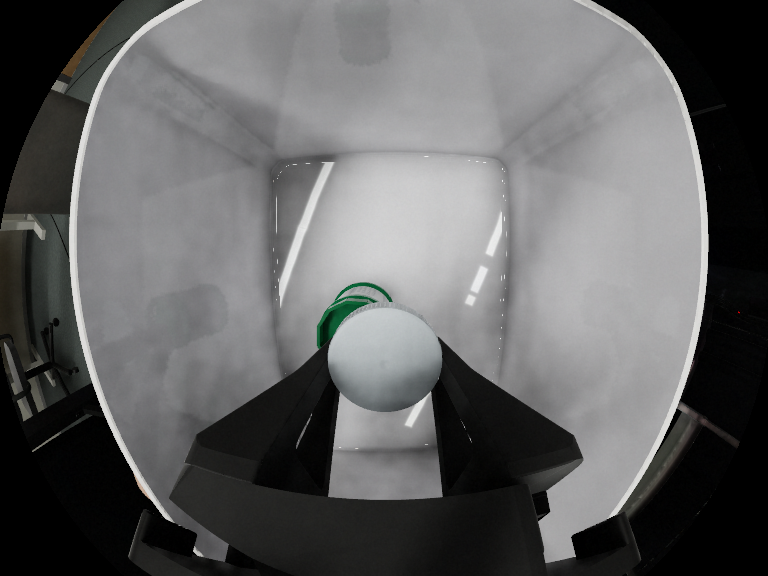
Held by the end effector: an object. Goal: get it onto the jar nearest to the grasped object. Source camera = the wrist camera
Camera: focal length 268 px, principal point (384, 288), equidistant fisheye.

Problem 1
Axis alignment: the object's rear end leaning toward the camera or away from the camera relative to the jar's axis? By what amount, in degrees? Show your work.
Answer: If it were straight, the object would be seen about 23° from end-on
It's seen about 22° from end-on
Its rear end leans 23 - 22 = 1° toward the camera, so its leading end points away from the camera
Answer: Toward, 1°

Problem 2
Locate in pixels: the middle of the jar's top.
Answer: (354, 339)

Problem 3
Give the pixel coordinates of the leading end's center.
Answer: (385, 354)

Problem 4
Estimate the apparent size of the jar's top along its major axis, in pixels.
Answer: 79 px

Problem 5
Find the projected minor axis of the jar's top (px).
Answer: 73 px

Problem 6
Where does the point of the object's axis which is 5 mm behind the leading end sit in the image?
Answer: (385, 359)

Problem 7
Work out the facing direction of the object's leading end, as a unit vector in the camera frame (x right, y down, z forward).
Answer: [0.01, -0.12, 0.99]

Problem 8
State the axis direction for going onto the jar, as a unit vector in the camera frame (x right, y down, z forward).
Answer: [0.01, -0.14, 0.99]

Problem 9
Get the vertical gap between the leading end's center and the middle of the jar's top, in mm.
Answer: 16.6 mm

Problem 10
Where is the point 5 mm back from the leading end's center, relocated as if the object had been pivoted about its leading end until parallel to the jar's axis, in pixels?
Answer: (385, 360)

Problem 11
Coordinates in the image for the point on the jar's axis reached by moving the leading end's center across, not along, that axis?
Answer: (349, 353)

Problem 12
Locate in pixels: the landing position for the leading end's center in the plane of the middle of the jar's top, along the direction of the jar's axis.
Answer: (385, 340)
